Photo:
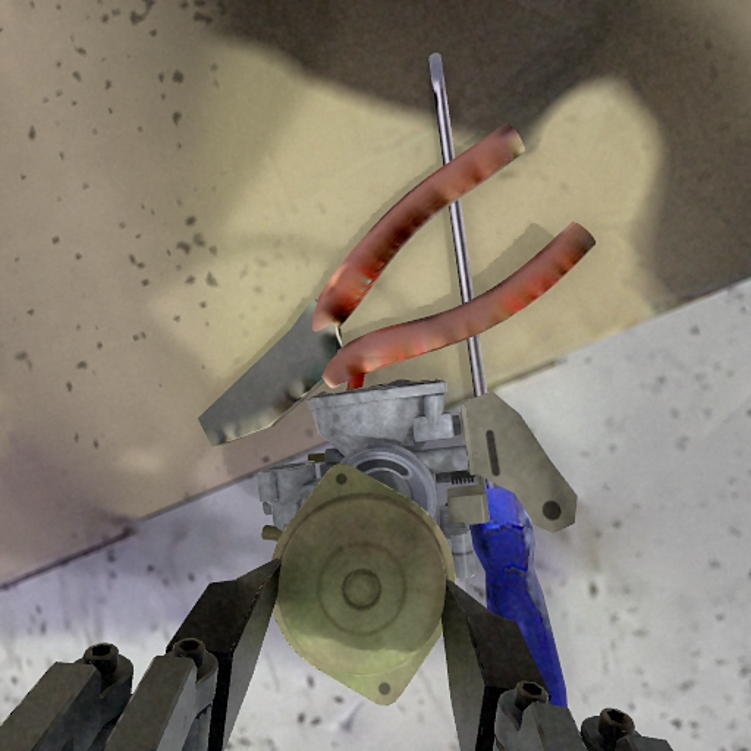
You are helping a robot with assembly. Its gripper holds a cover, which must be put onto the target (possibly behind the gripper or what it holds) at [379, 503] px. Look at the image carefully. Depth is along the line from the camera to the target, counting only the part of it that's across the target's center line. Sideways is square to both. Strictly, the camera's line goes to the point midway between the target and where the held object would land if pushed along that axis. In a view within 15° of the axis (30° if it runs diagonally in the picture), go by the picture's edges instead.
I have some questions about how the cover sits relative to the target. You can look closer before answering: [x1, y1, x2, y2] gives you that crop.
[190, 381, 560, 751]
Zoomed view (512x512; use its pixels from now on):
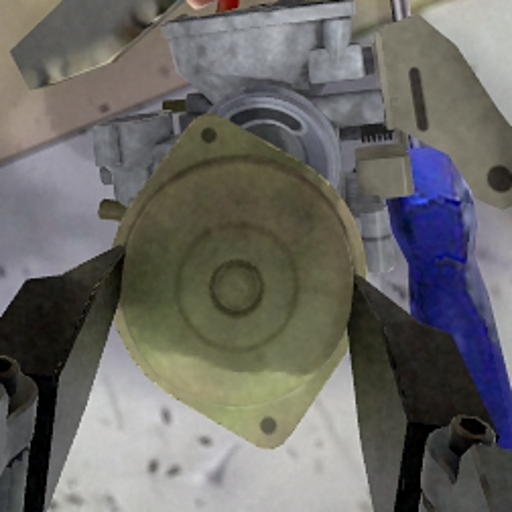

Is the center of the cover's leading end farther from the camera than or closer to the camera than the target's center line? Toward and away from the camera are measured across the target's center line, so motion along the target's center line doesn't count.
farther

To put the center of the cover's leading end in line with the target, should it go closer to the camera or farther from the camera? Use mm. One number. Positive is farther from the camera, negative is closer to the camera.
-16.3

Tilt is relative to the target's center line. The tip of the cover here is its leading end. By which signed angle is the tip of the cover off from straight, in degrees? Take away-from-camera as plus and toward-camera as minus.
+10°

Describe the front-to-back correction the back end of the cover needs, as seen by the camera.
Leaning away from the camera
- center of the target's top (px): (260, 169)
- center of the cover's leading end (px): (237, 275)
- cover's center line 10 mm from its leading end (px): (237, 285)
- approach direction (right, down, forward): [0.11, 0.02, 0.99]
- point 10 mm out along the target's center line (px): (256, 178)
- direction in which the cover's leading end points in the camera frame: [-0.01, 0.16, 0.99]

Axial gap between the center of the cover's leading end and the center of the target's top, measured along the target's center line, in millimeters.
Unclear when looking along the axis: roughly 20 to 40 mm. A look from the side would settle it.
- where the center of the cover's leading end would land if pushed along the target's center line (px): (251, 241)
